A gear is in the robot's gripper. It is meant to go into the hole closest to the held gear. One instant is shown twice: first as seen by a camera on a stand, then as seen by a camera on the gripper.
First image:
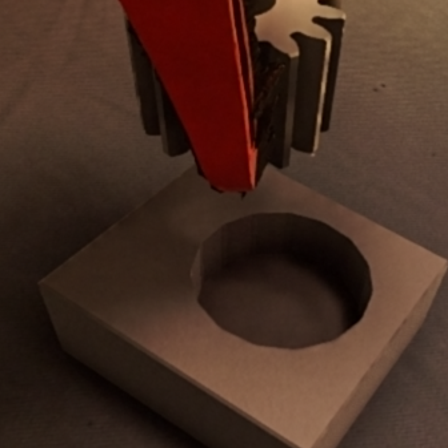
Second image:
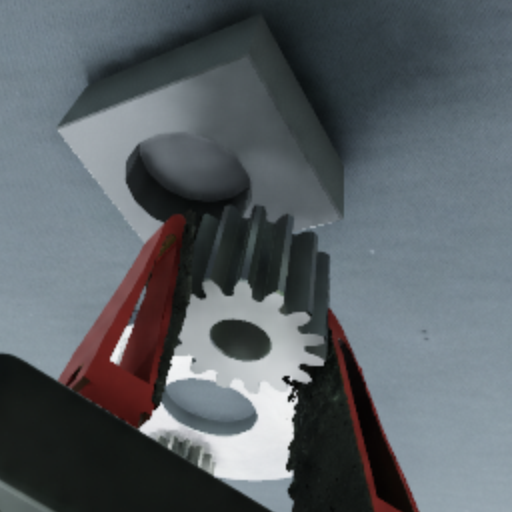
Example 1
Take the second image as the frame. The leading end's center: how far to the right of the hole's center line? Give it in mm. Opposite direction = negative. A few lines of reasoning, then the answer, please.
Leading end at [255, 260], hole at [187, 184]
Gap along the axis ≈ 27.1 mm
Pushed straight in, it lands at [267, 193]
Its miss has a component of 79.4 px to the right
Scale that way ≈ 3.03 px/mm
Offset = 79.4 / 3.03 = 26.2 mm
=> 26.2
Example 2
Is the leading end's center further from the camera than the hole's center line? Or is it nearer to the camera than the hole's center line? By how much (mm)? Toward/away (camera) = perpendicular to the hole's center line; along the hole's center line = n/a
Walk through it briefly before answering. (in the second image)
The second image: leading end at [255, 260], hole at [187, 184]
The first image: leading end at [235, 112], hole at [283, 274]
Let g be the gap along the axis, d the offset away from the second image's camera, and s the offset to the right in the second image
s ≈ 26.2 mm
In the second image it looks 13.3 mm out along the axis: 0.71 g + 0.7 d - 0.07 s = 13.3
In the first image it looks -14.8 mm across the axis (right is positive): 0.93 d - 0.36 s = -14.8
Solving: g = 27.0 mm, d = -5.8 mm
=> 5.8 mm nearer
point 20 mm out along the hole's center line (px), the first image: [290, 212]
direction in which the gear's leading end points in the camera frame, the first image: [-0.10, 0.54, 0.83]
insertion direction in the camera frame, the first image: [-0.11, 0.57, 0.82]
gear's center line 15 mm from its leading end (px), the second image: [247, 304]
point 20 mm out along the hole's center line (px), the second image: [171, 230]
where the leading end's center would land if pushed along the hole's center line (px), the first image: [234, 204]
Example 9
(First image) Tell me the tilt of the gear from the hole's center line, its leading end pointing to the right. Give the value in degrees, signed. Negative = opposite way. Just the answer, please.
1
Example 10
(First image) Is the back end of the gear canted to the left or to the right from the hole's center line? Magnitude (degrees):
1° left
